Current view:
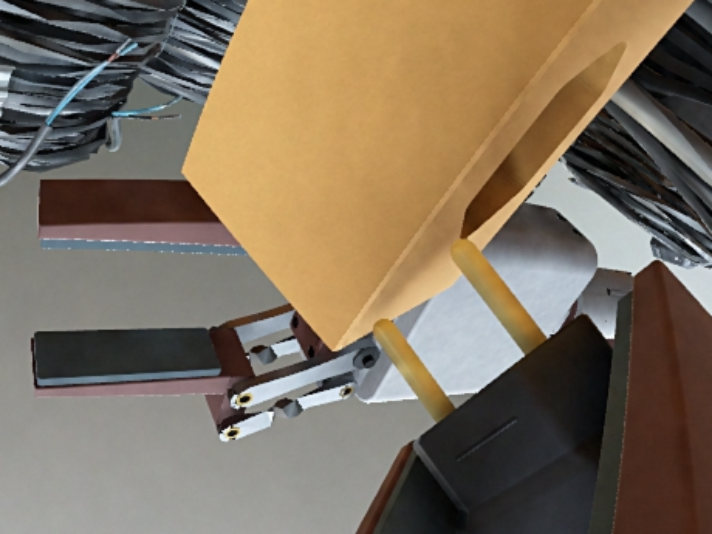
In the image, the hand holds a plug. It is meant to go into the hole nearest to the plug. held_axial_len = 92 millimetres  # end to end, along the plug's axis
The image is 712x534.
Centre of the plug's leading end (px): [414, 284]
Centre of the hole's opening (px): [539, 145]
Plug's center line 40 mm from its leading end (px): [578, 505]
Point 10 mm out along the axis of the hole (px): [587, 191]
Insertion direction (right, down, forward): [-0.68, -0.72, 0.13]
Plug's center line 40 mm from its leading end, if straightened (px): [601, 483]
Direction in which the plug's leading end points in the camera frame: [-0.59, -0.79, 0.16]

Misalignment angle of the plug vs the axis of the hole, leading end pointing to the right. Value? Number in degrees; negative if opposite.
6

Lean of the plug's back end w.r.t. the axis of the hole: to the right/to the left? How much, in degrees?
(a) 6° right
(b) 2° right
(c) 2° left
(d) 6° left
d

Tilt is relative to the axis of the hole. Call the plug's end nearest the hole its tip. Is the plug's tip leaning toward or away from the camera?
It's leaning away from the camera.

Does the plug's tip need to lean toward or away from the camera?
It needs to lean toward the camera.
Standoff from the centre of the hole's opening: 2.3 mm
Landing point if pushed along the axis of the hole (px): [404, 273]
